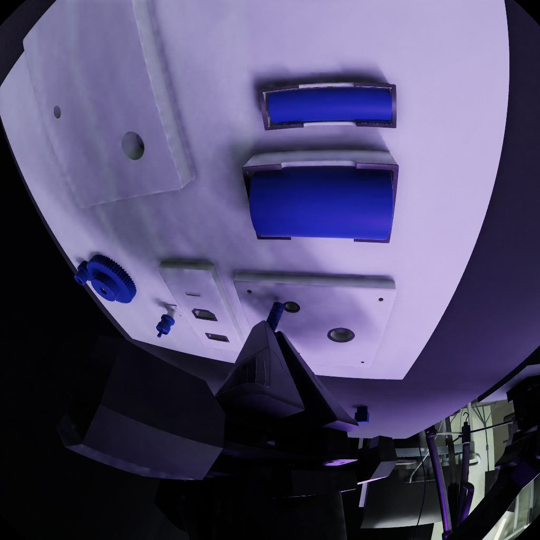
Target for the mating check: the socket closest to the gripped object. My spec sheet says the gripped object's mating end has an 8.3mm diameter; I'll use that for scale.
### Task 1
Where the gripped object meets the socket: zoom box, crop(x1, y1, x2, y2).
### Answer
crop(240, 250, 340, 350)
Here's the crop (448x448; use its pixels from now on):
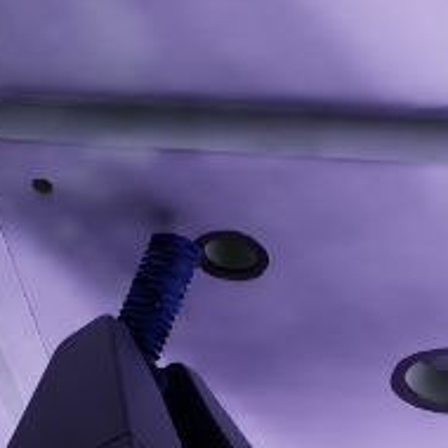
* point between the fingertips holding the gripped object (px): (136,355)
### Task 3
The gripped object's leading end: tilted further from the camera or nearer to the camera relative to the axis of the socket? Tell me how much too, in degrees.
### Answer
16 degrees nearer
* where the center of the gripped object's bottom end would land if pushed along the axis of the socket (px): (183,222)
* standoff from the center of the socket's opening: 4.6 mm
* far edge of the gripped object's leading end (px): (176,254)
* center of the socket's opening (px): (230,256)
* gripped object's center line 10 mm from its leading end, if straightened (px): (163,296)
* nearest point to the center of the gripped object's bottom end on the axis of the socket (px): (224,279)
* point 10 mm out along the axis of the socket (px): (218,306)
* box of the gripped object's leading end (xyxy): [151, 230, 202, 257]
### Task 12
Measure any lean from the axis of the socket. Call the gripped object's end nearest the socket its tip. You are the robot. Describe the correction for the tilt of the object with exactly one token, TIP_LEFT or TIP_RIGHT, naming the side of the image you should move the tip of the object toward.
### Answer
TIP_LEFT
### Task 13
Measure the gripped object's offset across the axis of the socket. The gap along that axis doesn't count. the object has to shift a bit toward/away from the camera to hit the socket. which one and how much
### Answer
away, 5.8 mm
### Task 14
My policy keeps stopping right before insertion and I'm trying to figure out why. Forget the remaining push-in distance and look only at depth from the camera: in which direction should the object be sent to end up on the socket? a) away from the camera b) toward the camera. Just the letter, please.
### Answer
a
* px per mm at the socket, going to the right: 6.2
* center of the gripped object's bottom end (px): (177,244)
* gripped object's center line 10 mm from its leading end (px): (153,301)
